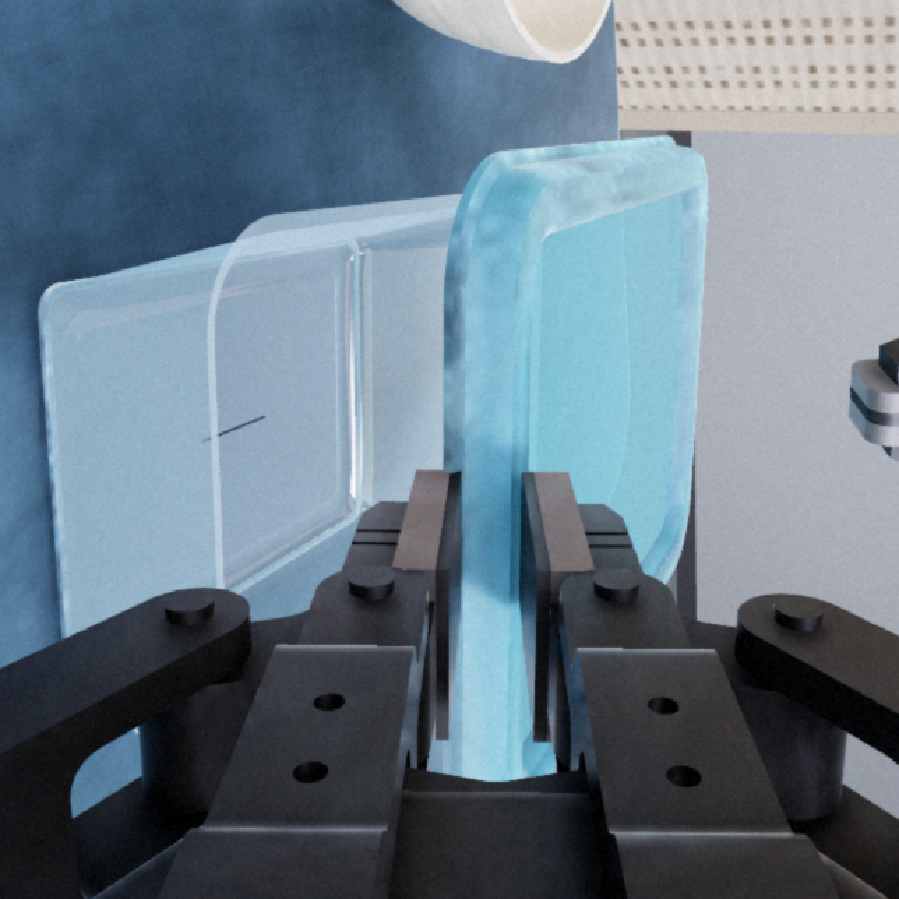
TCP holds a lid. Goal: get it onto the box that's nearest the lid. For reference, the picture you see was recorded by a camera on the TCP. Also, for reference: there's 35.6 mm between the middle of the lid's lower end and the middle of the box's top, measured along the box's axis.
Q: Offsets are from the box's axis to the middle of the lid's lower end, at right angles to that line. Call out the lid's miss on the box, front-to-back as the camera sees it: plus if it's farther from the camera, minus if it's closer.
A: +4.1 mm
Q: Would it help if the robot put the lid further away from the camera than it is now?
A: No
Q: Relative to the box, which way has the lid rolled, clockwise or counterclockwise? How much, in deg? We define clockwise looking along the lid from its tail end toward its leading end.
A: 1° counterclockwise
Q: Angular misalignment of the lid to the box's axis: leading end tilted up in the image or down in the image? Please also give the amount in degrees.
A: 0°
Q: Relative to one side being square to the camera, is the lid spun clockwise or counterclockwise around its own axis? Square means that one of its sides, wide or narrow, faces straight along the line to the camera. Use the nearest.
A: counterclockwise
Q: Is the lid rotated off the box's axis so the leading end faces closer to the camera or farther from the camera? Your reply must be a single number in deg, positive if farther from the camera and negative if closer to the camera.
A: -1
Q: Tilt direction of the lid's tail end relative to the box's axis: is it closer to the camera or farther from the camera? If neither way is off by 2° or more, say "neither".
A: neither
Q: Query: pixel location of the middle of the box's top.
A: [419, 455]
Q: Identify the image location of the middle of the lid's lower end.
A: [589, 423]
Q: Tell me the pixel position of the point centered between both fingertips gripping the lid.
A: [491, 552]
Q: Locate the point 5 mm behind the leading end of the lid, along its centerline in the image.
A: [612, 425]
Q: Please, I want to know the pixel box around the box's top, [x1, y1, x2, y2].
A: [196, 183, 543, 886]
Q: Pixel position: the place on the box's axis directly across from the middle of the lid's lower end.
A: [575, 478]
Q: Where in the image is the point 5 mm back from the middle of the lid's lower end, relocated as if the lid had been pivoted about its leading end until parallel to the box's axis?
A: [612, 425]
